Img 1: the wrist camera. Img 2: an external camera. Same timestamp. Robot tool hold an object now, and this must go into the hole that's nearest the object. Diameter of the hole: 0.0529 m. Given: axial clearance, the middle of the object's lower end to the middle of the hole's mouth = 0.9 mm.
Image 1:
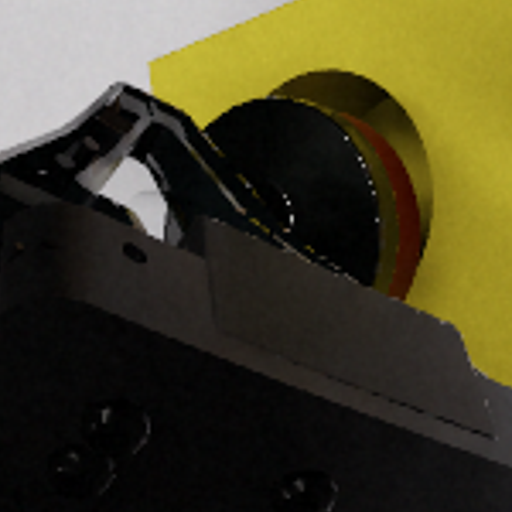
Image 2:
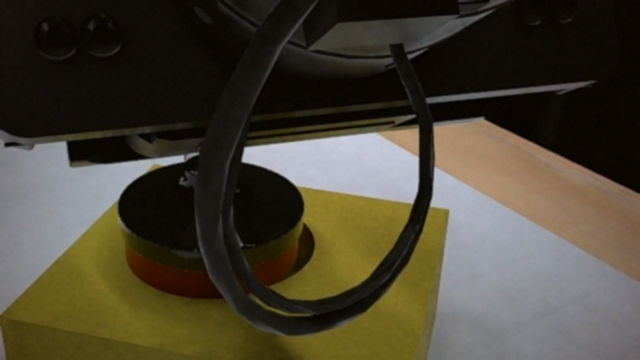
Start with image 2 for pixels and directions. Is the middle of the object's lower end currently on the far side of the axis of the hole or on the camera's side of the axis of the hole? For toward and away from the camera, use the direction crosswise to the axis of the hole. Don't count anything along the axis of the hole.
camera's side
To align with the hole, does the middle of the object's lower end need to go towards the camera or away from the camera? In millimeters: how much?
away, 5.1 mm
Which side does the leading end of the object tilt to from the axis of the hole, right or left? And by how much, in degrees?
left, 1°
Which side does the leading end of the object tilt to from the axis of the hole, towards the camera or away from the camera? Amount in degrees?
away, 1°
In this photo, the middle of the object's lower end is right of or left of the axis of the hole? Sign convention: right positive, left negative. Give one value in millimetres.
-4.0
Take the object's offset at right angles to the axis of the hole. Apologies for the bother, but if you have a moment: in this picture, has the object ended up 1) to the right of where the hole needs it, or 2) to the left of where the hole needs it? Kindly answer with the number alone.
2
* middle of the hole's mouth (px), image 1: (320, 202)
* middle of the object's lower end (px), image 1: (314, 234)
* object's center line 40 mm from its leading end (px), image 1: (176, 234)
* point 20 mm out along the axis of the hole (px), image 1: (254, 198)
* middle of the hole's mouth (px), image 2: (226, 241)
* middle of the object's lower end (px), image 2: (212, 248)
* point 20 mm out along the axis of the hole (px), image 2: (225, 181)
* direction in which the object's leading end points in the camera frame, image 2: [-0.06, 0.88, 0.47]
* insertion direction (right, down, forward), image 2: [-0.04, 0.89, 0.45]
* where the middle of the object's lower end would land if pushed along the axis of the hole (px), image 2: (212, 251)
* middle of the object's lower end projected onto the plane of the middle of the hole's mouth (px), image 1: (317, 234)
